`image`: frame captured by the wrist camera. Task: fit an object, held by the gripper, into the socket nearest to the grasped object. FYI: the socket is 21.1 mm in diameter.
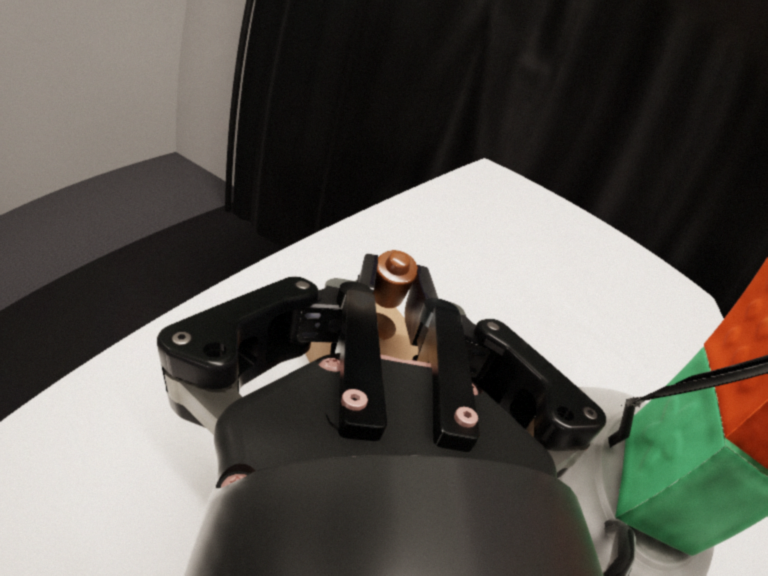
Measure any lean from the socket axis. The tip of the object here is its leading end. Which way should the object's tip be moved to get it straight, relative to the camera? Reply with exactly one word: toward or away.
toward
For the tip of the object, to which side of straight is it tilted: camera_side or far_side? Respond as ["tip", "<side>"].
["tip", "far_side"]
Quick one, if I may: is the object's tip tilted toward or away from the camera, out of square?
Away
